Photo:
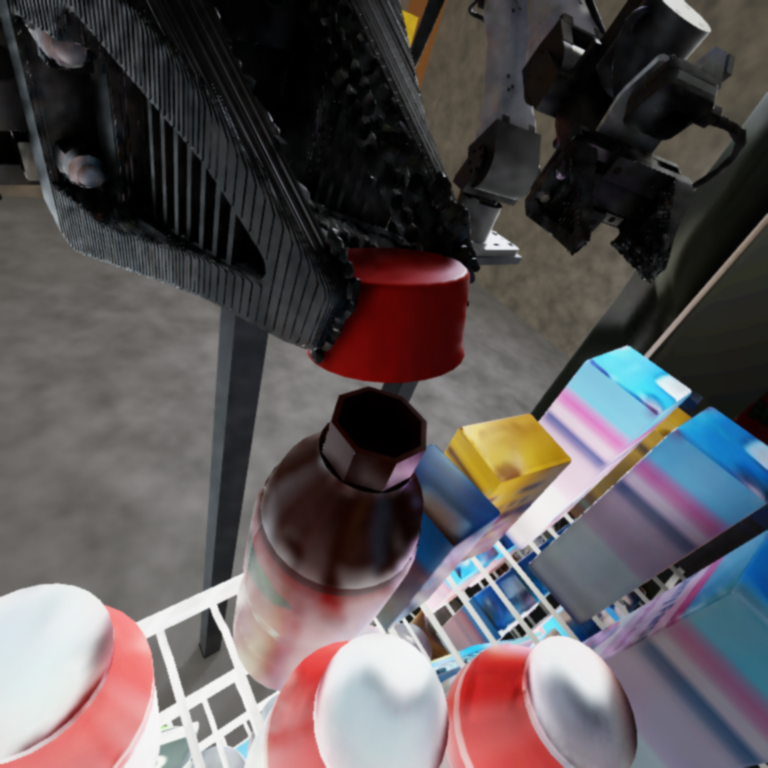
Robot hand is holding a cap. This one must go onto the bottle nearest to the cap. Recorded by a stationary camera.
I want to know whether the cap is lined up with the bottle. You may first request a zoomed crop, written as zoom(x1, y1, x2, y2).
zoom(90, 160, 480, 550)
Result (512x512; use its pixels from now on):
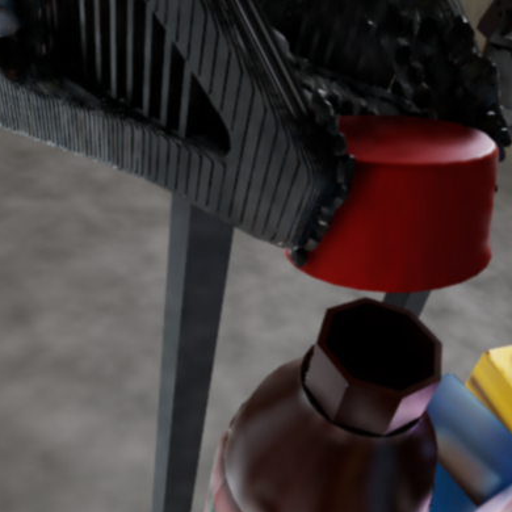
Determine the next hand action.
Swing the cap's top 17 degrees right and 8 degrees closer to the camera, pivoting on its leading end. Move the cap 6 mm right and 5 mm farther from the camera. Then guide it straight on.
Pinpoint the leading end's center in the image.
(387,243)
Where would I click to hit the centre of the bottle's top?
(383,344)
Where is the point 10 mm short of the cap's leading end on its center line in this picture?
(390,177)
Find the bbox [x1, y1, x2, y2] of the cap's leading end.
[282, 207, 491, 292]
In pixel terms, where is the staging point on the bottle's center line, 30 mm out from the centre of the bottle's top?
(442,209)
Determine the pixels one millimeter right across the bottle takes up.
5.4
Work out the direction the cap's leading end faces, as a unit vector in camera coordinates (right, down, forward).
[-0.04, 0.88, 0.48]
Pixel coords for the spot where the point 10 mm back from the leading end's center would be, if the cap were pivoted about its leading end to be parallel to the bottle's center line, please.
(408,186)
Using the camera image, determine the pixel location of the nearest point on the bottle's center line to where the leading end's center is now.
(428,240)
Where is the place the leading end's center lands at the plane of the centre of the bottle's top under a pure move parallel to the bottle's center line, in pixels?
(347,350)
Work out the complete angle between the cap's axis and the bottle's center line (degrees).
19
